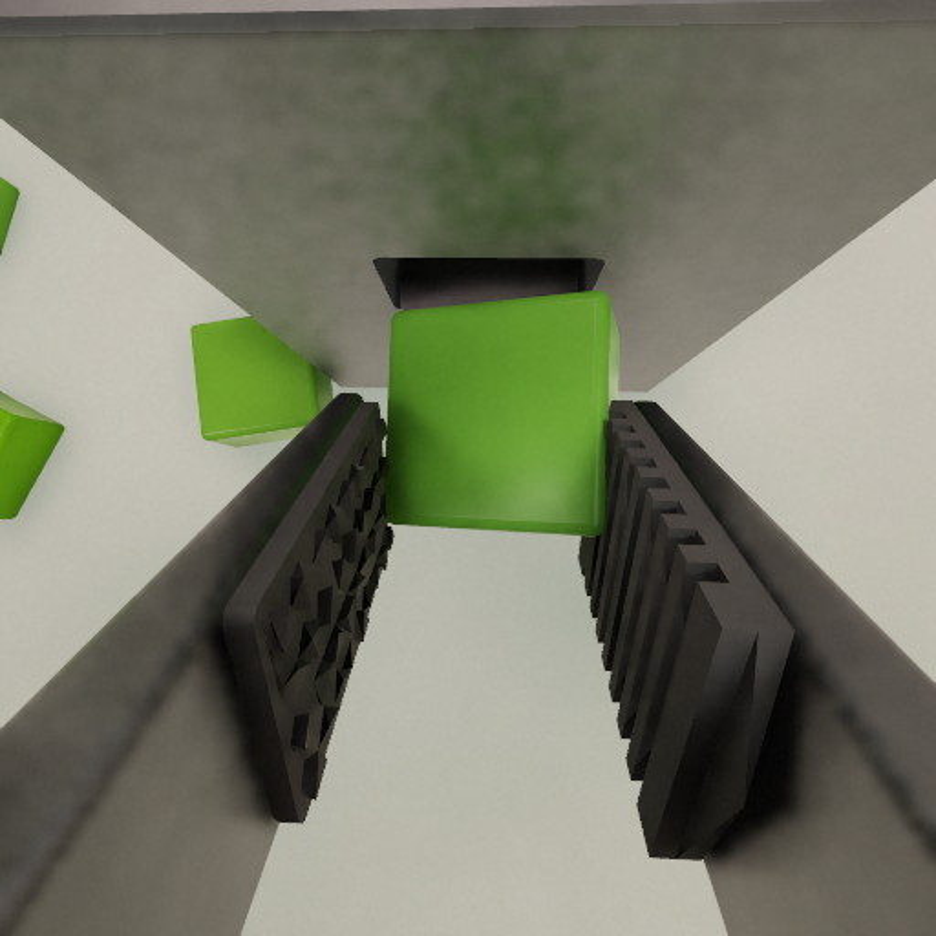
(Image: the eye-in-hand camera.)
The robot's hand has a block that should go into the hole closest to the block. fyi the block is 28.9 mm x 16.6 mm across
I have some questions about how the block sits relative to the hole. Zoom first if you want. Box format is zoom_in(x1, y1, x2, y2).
zoom_in(310, 140, 790, 620)
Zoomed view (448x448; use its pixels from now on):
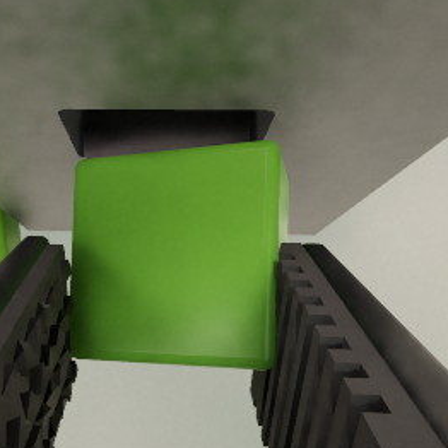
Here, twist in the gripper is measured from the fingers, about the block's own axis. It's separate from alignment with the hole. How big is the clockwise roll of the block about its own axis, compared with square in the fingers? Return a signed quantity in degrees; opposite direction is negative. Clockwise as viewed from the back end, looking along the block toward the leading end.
-18.6
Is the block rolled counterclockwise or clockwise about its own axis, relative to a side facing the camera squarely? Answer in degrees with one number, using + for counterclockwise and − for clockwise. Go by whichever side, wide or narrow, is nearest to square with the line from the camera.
16.6
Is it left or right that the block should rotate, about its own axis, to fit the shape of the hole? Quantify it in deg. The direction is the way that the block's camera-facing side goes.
Right, 17.8°
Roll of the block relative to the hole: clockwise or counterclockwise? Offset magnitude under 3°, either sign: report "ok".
Counterclockwise
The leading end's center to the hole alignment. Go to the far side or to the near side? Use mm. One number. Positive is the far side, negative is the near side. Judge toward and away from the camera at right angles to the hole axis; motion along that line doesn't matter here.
0.6
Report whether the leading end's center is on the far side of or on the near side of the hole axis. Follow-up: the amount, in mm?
Near side, 0.6 mm
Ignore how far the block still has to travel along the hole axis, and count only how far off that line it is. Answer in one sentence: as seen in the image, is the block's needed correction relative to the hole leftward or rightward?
Its needed correction is leftward.
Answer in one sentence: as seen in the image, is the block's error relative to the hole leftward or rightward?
Its error is rightward.
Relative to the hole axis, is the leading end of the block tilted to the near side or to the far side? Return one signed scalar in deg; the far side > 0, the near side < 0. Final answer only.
-1.4
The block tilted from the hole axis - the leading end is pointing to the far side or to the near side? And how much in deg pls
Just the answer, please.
Near side, 1.4°
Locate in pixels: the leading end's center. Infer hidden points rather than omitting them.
(184, 167)
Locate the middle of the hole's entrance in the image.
(165, 137)
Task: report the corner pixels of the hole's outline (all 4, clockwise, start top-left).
(55, 109), (277, 110), (254, 159), (79, 158)
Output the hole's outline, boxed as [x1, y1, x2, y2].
[55, 109, 277, 159]
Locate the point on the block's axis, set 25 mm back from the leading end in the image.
(179, 335)
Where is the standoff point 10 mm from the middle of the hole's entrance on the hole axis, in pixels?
(164, 202)
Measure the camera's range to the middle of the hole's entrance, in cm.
7.7 cm
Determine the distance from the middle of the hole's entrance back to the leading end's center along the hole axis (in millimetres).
4.9 mm
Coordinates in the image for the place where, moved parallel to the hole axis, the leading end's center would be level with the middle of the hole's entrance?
(185, 135)
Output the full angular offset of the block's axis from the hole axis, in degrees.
1.5°
